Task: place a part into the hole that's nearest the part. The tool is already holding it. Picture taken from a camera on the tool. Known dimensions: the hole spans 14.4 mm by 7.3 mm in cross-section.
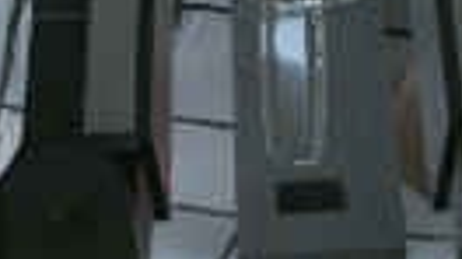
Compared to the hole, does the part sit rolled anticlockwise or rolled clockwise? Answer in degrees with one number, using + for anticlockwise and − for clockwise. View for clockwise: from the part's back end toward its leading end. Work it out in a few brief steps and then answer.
Across its leading end, its midline runs from (276, 154) to (314, 158)
Matched to the hole, that would run from (276, 157) to (314, 155)
So it's rolled about 9° clockwise
Final answer: -9

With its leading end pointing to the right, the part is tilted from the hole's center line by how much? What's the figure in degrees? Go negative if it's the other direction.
0

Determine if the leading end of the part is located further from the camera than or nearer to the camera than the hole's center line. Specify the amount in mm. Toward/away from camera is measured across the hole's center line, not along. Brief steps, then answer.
Leading end at (295, 156), hole at (309, 196)
Gap along the axis ≈ 5.5 mm
Pushed straight in, it lands at (295, 170)
Its miss has a component of 25.6 px further from the camera
Scale that way ≈ 4.44 px/mm
Offset = 25.6 / 4.44 = 5.8 mm
Final answer: 5.8 mm further

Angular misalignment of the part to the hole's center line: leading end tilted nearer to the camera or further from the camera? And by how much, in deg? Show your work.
If it were straight, the part would be seen about 31° from end-on
It's seen about 16° from end-on
Its back end leans 31 - 16 = 15° nearer to the camera, so its leading end points further from the camera
Final answer: 15° further

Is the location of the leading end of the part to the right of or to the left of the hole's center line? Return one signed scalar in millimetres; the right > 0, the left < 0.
-2.7

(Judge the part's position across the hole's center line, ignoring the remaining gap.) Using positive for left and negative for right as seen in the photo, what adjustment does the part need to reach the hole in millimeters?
-2.7 mm

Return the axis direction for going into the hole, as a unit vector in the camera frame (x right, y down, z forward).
[0.05, 0.56, 0.83]
